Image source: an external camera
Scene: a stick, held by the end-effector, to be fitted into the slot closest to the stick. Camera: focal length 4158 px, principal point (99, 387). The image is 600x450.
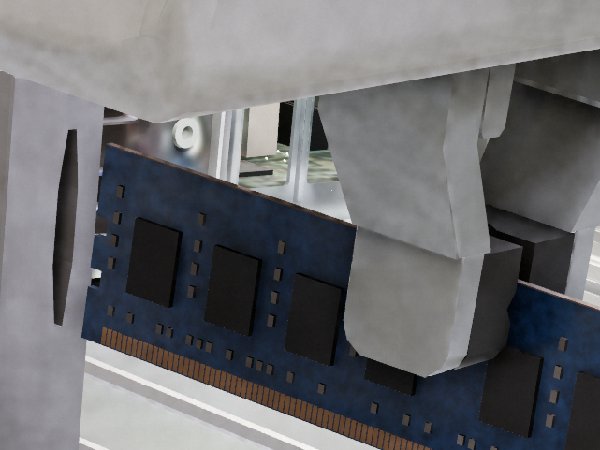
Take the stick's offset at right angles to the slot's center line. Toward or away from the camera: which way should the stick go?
Away from the camera
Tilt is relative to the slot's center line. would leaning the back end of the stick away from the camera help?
no
